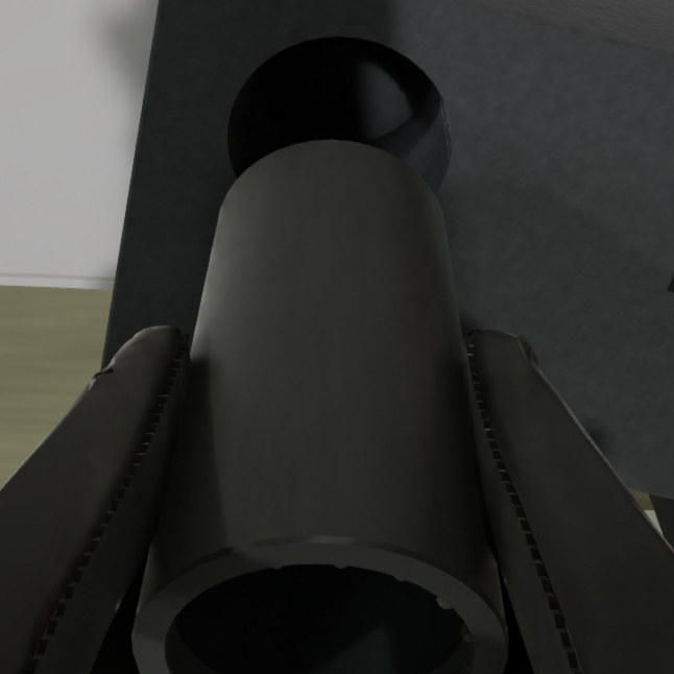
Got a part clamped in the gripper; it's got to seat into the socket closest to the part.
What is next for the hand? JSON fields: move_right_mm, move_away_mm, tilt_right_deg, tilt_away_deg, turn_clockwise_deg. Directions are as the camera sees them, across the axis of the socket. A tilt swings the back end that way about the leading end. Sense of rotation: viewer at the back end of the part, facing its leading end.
{"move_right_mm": 0.3, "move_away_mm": -4.7, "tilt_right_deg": -1, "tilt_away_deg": -4, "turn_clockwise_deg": 0}
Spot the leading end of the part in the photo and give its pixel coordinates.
(331, 236)
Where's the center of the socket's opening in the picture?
(339, 144)
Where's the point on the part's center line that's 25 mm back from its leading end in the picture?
(326, 395)
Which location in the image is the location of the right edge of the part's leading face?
(444, 242)
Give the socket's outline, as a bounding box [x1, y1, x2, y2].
[227, 37, 451, 240]
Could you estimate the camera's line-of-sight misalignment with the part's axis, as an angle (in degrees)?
35.6
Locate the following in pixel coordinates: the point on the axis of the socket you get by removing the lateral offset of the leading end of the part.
(335, 201)
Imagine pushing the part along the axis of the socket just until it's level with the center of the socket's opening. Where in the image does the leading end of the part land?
(335, 177)
